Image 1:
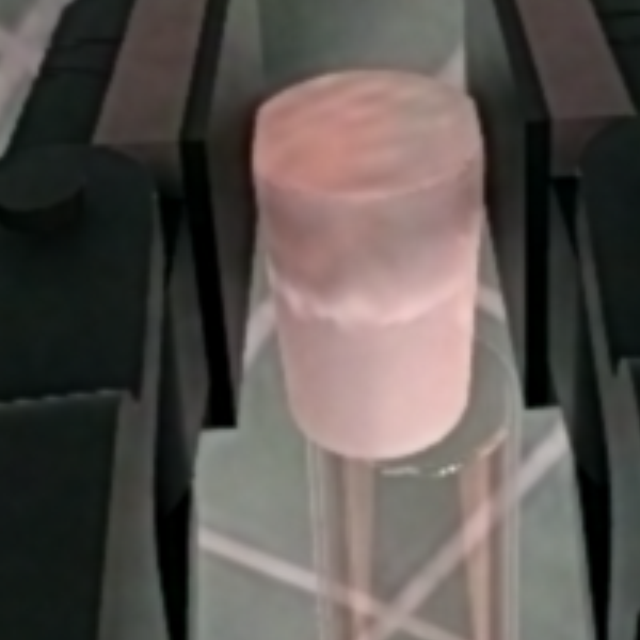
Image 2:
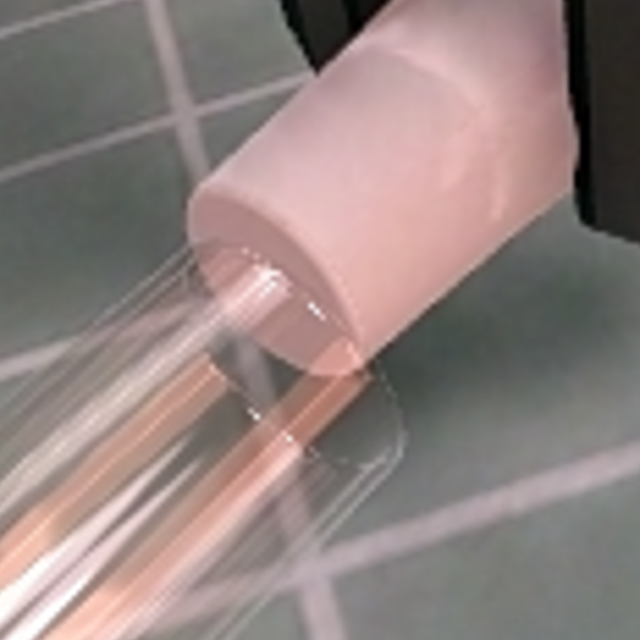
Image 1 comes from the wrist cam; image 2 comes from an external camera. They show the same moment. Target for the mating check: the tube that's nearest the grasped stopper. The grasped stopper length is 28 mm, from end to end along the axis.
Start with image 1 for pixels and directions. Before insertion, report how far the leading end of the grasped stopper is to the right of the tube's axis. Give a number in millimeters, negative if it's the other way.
-3

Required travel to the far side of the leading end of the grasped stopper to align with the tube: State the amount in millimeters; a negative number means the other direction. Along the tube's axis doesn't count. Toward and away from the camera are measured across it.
3

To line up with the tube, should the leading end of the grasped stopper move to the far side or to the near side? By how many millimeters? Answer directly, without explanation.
far side, 3 mm

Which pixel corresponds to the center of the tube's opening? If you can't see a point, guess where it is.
(412, 391)

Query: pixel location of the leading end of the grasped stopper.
(378, 397)

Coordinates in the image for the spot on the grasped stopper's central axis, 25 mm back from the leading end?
(368, 158)

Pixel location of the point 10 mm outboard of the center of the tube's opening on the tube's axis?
(410, 303)

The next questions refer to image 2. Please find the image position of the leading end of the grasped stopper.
(267, 290)

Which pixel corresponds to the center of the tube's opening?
(289, 360)

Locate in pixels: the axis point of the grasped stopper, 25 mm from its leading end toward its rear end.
(488, 90)

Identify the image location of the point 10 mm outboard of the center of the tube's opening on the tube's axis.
(383, 270)

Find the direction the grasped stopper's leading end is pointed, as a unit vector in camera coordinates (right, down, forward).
[-0.64, 0.66, -0.40]

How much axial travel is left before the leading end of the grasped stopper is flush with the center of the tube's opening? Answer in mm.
2 mm

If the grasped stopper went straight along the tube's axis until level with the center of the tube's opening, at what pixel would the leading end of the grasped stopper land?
(244, 311)

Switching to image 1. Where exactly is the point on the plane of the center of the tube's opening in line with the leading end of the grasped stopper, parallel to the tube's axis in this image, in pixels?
(379, 417)
